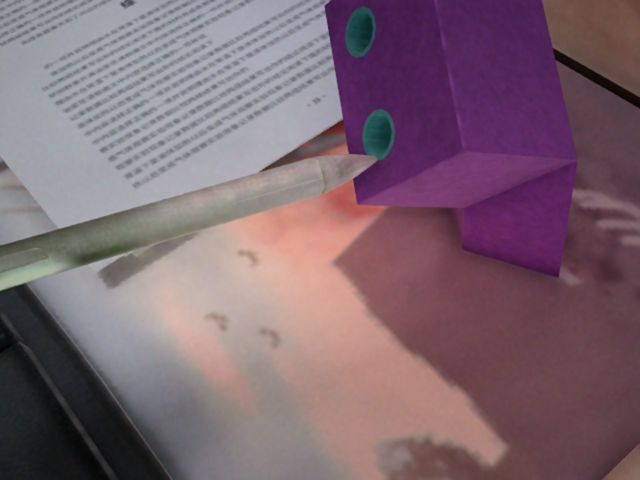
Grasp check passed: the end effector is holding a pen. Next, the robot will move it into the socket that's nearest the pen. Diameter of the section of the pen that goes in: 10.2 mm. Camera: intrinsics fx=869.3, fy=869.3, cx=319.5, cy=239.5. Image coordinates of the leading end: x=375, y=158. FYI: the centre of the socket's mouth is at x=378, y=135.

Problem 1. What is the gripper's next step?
Swing the pen's back end 18° up in the image and 13° towards the camera, pivoting on its leading end. Shift the pen 6 mm up in the image and 7 mm away from the camera. Then slide it straight in.
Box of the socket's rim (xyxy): [365, 114, 391, 155]
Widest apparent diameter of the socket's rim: 42 px
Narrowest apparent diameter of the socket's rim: 26 px
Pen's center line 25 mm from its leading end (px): x=290, y=183
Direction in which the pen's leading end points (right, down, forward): [0.90, -0.29, 0.33]
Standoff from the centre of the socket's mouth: 5 mm
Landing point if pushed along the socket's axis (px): x=391, y=159
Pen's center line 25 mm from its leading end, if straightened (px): x=298, y=153
